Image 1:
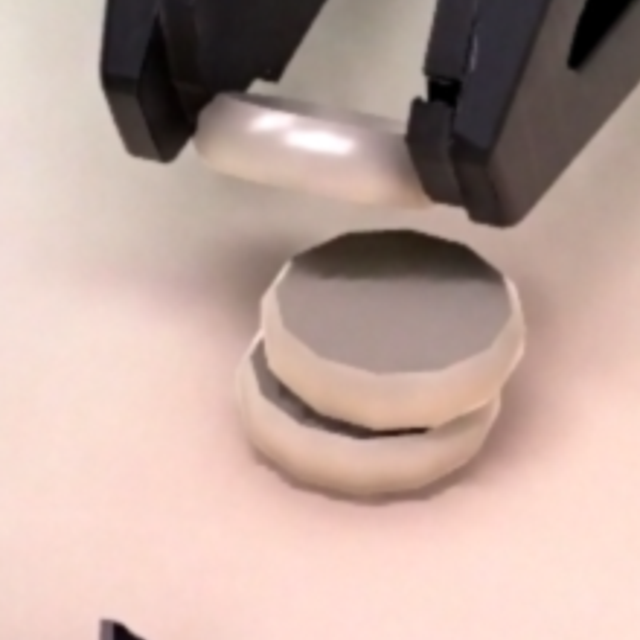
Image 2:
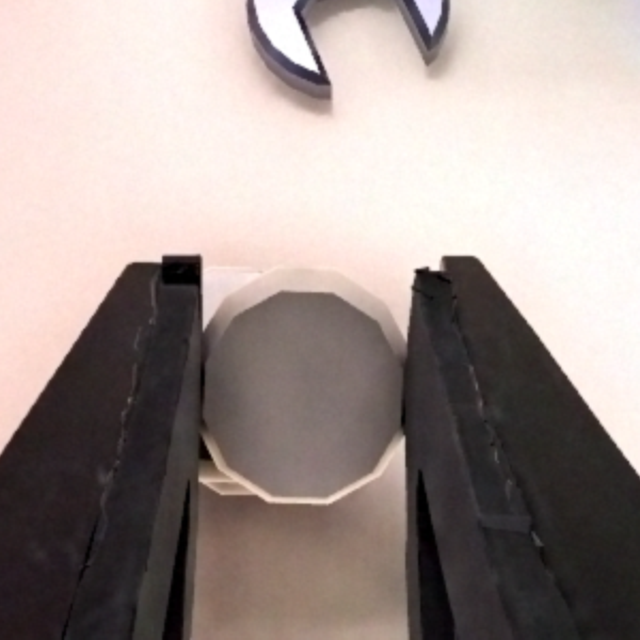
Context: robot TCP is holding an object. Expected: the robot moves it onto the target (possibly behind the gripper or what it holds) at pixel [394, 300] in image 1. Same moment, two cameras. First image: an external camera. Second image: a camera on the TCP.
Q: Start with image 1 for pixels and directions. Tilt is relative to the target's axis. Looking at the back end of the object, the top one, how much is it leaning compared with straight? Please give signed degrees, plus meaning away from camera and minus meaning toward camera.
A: +33°

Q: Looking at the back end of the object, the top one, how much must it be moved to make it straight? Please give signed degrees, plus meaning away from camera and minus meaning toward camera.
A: -33°

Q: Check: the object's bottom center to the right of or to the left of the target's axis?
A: left

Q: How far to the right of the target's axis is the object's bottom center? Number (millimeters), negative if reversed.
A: -4.8

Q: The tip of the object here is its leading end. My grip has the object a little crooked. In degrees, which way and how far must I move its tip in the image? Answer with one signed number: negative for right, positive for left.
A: -9°

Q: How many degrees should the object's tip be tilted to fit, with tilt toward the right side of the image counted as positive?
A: 9°

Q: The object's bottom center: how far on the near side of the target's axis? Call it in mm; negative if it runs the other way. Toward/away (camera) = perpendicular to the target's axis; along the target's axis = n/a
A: -4.3

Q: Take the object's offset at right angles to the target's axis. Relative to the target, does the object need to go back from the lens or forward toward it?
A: Forward toward the lens, 4.3 mm.
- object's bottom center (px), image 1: [321, 186]
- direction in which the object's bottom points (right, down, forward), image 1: [-0.19, 0.98, 0.04]
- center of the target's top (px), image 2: [227, 362]
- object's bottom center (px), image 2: [302, 374]
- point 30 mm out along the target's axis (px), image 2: [199, 202]
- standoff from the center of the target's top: 5.4 mm
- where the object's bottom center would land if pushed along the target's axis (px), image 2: [303, 396]
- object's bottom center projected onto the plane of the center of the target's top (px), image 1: [318, 255]

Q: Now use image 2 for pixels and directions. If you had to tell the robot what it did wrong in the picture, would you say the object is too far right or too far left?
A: I'd say it's too far right.

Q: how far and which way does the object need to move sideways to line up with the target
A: 5.5 mm left
